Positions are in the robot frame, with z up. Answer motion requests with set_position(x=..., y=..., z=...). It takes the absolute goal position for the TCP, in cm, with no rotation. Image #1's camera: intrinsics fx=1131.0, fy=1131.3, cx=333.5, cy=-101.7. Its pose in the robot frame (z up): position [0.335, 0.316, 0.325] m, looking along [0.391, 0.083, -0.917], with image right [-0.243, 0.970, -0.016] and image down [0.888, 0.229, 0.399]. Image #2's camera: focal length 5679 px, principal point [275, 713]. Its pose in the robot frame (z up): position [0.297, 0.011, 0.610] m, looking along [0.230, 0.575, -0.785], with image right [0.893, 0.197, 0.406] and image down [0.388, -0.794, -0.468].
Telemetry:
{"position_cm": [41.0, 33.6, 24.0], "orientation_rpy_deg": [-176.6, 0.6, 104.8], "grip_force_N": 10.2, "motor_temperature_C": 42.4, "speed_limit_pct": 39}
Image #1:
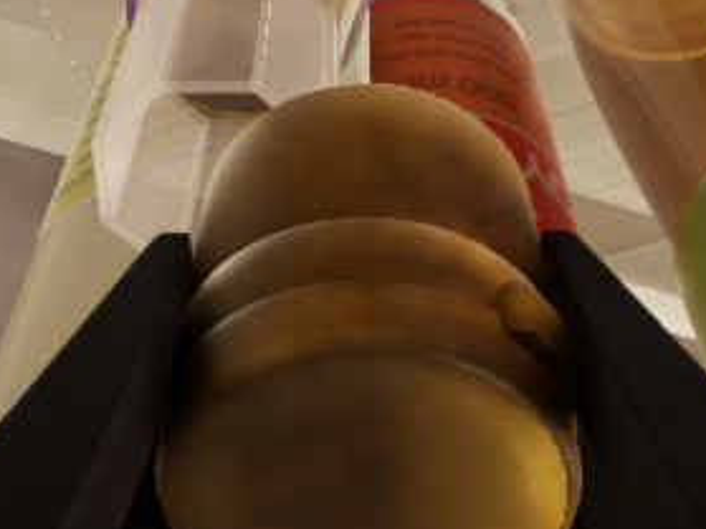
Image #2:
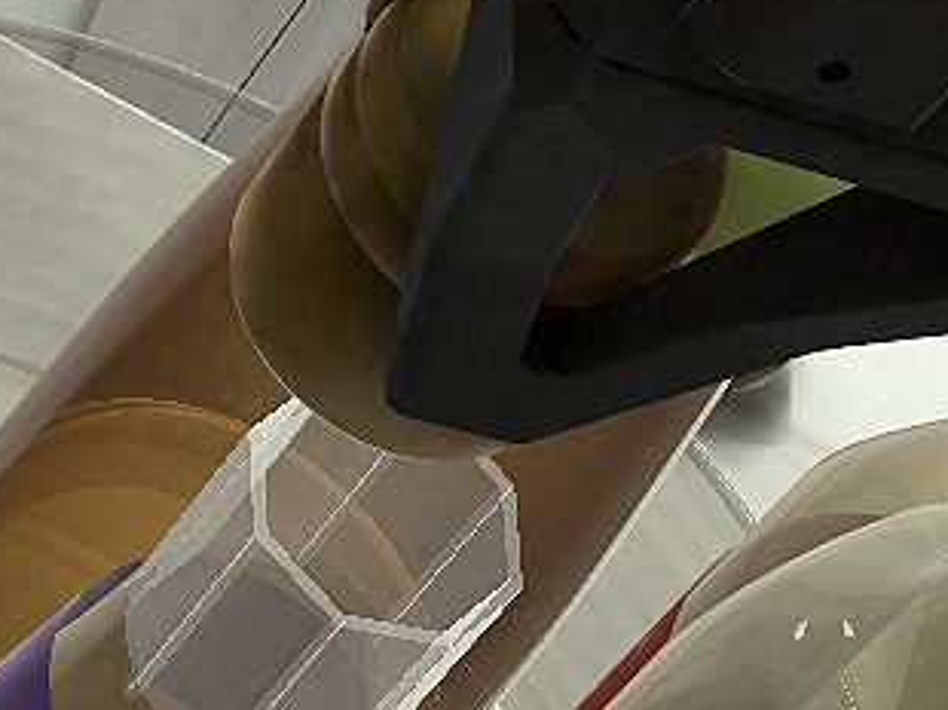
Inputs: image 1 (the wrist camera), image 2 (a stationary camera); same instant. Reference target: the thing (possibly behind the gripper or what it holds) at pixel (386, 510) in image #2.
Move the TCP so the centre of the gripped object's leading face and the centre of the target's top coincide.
set_position(x=41.6, y=32.0, z=23.2)
